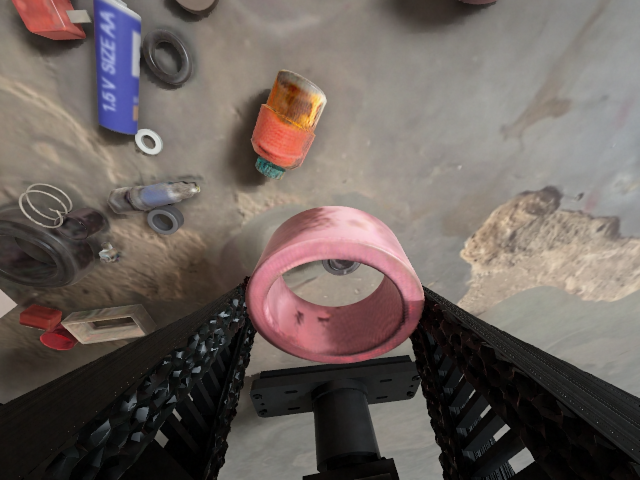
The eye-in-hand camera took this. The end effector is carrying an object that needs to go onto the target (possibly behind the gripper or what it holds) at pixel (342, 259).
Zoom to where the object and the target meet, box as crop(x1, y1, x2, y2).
crop(200, 110, 440, 350)
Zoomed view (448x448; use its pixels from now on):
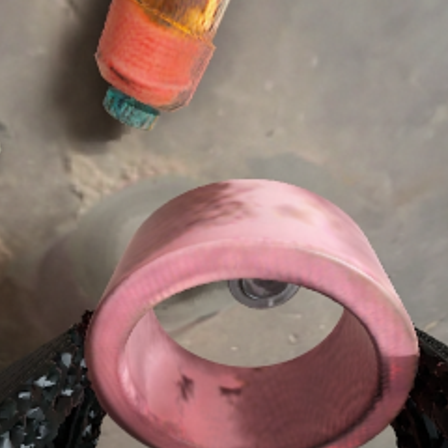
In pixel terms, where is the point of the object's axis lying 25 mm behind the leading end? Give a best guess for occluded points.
(247, 368)
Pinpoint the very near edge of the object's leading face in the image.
(211, 181)
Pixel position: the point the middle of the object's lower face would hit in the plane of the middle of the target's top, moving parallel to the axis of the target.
(234, 247)
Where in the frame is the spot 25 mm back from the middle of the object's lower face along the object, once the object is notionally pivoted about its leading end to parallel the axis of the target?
(263, 366)
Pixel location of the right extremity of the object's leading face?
(377, 272)
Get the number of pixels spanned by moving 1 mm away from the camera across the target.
2.3
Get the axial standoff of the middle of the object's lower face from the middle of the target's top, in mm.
27.5 mm
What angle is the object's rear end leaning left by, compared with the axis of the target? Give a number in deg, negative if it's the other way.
8.0
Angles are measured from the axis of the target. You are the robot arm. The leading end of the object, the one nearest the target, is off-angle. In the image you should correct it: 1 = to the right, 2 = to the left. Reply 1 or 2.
2
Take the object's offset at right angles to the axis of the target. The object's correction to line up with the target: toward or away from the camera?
Away
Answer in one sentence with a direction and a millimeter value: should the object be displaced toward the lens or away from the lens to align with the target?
It should be displaced 16.7 mm away from the lens.
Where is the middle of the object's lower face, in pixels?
(246, 297)
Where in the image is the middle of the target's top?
(266, 279)
